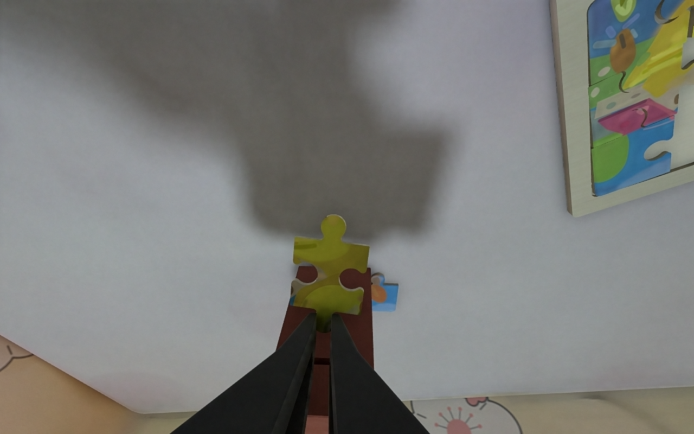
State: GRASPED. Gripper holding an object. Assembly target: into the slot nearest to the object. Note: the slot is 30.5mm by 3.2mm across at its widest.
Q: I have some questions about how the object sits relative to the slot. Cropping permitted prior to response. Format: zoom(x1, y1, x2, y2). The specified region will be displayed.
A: zoom(200, 150, 450, 400)
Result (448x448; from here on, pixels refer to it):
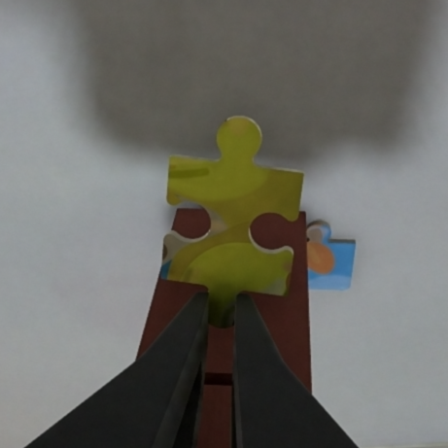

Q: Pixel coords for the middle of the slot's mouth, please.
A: (225,379)

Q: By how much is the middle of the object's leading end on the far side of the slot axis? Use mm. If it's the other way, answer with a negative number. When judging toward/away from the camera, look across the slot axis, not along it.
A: -2

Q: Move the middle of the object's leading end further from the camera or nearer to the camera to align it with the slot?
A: Further

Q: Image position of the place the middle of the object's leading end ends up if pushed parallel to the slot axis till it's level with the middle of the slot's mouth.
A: (227,385)

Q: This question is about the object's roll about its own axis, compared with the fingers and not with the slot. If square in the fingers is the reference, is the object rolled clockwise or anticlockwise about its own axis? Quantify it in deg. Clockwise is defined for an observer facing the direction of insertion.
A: Clockwise, 5 deg

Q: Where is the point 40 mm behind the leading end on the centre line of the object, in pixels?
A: (237,161)

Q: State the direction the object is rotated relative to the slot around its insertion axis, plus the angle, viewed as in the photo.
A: clockwise, 3°

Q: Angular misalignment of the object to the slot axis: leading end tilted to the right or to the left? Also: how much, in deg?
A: Left, 11 deg

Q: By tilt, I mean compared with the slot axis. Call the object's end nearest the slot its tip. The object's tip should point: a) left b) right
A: b

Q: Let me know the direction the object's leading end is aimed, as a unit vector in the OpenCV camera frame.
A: [-0.11, 0.98, 0.19]

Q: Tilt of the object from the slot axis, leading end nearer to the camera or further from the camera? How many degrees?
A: Nearer, 22 deg

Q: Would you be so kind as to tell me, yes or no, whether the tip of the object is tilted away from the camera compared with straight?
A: No

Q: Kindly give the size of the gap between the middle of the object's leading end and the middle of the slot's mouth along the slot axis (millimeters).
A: 28 mm

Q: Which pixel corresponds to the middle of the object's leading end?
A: (220,325)
